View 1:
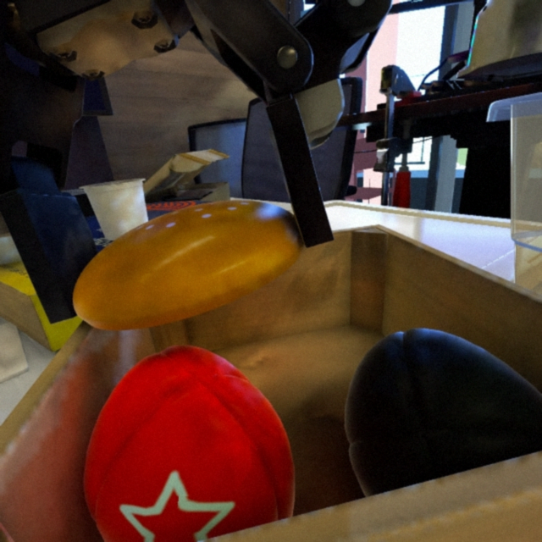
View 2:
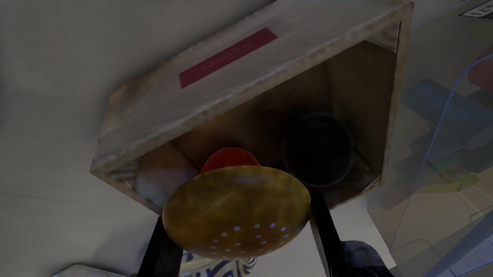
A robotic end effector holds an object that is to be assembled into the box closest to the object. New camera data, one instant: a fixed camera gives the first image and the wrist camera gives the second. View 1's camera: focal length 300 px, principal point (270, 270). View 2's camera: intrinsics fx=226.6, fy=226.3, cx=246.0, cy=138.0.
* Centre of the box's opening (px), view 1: (293, 294)
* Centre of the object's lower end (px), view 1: (201, 270)
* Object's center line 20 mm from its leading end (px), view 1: (179, 211)
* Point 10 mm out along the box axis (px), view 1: (291, 265)
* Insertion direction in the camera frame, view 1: [0.08, 0.92, 0.37]
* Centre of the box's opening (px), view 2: (286, 179)
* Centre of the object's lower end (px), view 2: (238, 208)
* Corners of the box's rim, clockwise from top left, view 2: (106, 172), (399, 19), (381, 183), (233, 254)
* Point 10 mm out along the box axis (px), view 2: (293, 194)
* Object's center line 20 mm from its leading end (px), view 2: (242, 249)
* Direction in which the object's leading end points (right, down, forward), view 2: [-0.11, -0.68, 0.72]
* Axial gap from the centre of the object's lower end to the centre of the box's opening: 9.0 mm
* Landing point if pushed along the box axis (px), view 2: (234, 194)
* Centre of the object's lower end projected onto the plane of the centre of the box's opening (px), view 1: (205, 294)

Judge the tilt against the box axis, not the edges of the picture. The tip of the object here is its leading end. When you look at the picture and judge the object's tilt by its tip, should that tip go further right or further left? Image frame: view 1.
The tip should go further left.

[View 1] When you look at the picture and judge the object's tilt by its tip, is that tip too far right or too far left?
The tip is too far right.

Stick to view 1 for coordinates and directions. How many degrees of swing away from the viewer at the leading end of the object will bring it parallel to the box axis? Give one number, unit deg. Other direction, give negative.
2

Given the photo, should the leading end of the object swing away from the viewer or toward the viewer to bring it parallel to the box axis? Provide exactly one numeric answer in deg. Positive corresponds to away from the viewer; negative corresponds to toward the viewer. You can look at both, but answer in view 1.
2

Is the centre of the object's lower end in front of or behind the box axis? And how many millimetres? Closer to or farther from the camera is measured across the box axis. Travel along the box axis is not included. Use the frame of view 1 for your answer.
Behind, 8.4 mm

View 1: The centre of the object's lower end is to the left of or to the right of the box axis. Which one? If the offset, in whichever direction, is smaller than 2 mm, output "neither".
Left

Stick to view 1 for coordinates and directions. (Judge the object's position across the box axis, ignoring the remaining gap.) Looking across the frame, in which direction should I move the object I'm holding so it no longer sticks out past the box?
To the right.
